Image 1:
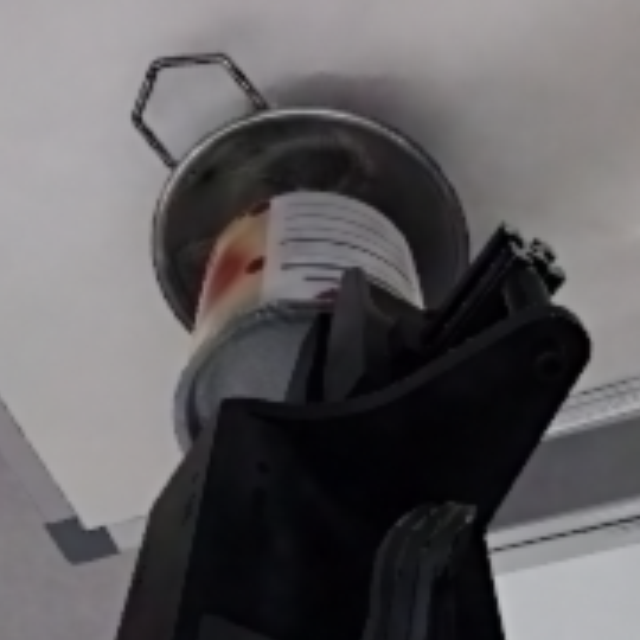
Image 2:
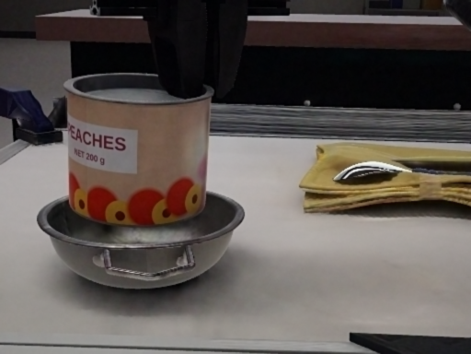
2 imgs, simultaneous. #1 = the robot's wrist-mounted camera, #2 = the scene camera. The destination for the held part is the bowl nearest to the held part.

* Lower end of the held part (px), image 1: (311, 282)
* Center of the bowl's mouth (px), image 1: (309, 257)
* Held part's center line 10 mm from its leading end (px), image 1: (311, 302)
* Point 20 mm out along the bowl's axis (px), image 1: (304, 293)
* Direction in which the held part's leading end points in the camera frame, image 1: [-0.01, -0.38, 0.93]
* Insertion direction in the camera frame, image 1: [0.06, -0.35, 0.94]
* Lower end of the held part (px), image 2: (138, 201)
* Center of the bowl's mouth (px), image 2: (142, 211)
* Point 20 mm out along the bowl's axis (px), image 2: (141, 171)
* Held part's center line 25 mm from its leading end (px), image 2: (139, 151)
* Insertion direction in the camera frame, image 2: [-0.02, 0.97, 0.26]
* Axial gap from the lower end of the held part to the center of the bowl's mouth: 6.4 mm
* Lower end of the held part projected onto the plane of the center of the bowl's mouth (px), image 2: (138, 214)
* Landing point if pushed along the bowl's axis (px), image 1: (312, 271)

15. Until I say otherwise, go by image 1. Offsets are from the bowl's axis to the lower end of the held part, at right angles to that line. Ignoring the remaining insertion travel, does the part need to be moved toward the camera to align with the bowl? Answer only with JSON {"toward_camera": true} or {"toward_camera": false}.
{"toward_camera": true}

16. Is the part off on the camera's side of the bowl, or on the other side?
the other side

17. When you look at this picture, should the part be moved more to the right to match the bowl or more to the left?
left

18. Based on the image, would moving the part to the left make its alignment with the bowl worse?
No

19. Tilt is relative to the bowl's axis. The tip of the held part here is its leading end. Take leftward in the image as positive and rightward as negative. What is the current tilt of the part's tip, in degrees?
4°

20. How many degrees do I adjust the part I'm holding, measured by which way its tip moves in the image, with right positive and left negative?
4°

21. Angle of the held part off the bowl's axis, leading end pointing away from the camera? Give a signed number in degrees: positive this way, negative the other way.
-1

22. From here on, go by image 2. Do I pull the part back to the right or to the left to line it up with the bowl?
right
